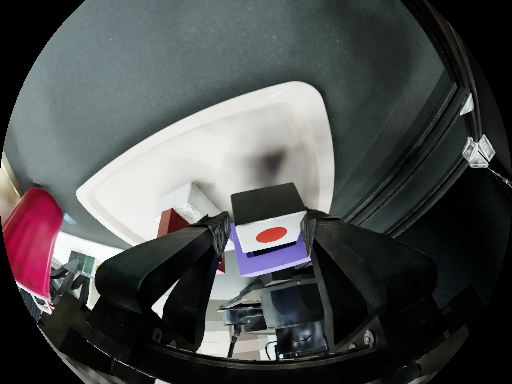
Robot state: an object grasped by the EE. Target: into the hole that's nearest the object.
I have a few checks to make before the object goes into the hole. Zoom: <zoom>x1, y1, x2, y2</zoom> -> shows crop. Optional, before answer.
<zoom>200, 160, 320, 280</zoom>
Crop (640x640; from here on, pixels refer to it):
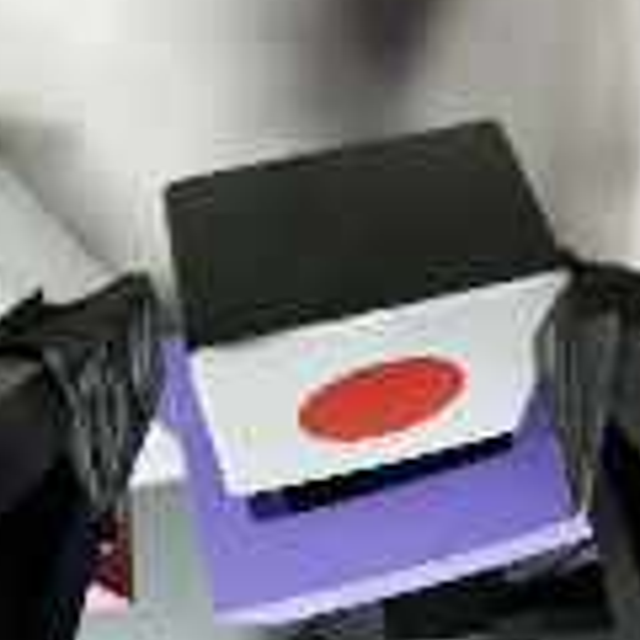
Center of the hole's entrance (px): (363, 417)
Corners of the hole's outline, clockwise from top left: (223, 384), (472, 307), (516, 449), (252, 525)
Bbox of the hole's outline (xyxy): [223, 307, 516, 525]
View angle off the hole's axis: 17°
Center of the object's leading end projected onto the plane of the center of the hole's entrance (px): (377, 417)
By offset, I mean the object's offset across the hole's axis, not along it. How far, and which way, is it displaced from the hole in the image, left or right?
1.9 mm right
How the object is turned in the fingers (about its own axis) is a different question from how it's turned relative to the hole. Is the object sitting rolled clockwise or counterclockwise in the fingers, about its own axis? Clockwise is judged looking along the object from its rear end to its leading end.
Counterclockwise
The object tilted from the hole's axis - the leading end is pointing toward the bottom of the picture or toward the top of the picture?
Down
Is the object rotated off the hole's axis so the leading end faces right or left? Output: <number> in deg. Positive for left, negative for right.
+11
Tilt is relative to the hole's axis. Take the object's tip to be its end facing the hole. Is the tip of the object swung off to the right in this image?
No.
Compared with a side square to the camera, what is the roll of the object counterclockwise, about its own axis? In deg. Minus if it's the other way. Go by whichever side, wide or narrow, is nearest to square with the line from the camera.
+12
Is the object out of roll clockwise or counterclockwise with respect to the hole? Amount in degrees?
Counterclockwise, 1°
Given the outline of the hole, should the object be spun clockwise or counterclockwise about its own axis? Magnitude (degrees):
Clockwise, 1°
